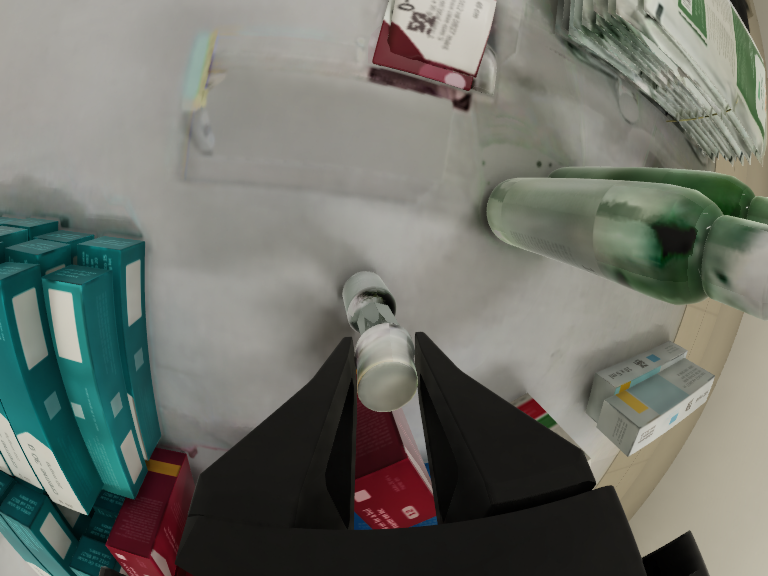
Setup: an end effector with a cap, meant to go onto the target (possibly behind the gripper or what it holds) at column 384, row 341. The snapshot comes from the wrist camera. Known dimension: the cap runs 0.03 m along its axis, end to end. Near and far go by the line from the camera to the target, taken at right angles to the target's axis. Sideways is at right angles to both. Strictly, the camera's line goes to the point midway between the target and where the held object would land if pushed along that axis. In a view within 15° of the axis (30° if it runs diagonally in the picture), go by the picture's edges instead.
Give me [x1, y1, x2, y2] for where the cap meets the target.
[300, 290, 430, 420]
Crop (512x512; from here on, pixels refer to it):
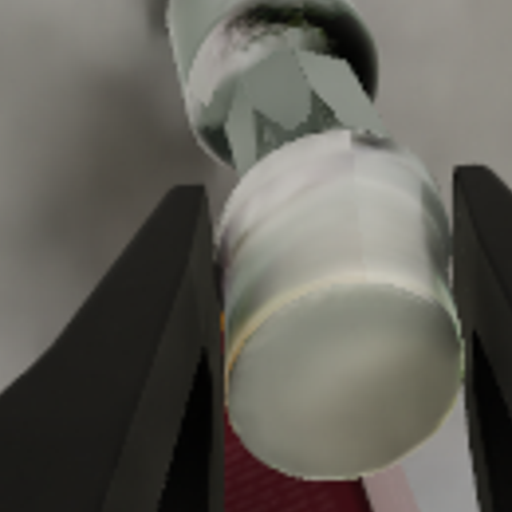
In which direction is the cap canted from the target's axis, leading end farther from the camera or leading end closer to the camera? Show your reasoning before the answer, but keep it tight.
Leading end at (329, 232)
20 mm back along its center line: (338, 328)
If it were straight, that would be at (374, 340)
The difference has a component of 23.3 px closer to the camera
At about 10.23 px/mm, that's 23.3 / 10.23 = 2.3 mm
Its tail end leans asin(2.3 / 20) = 7° that way, so its leading end points farther from the camera
Answer: Farther
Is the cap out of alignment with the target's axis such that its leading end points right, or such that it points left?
Right
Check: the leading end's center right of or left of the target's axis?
Left
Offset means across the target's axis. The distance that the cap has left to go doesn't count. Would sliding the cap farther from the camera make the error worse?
No
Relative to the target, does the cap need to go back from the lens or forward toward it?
Back from the lens, 2.4 mm.
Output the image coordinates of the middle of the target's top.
(334, 200)
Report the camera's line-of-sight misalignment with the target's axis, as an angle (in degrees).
28°
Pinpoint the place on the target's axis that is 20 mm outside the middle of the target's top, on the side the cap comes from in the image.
(376, 296)
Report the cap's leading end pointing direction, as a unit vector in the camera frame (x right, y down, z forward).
[-0.04, -0.22, 0.97]
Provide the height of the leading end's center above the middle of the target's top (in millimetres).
10.0 mm
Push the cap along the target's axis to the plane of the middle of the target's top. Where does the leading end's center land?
(311, 188)
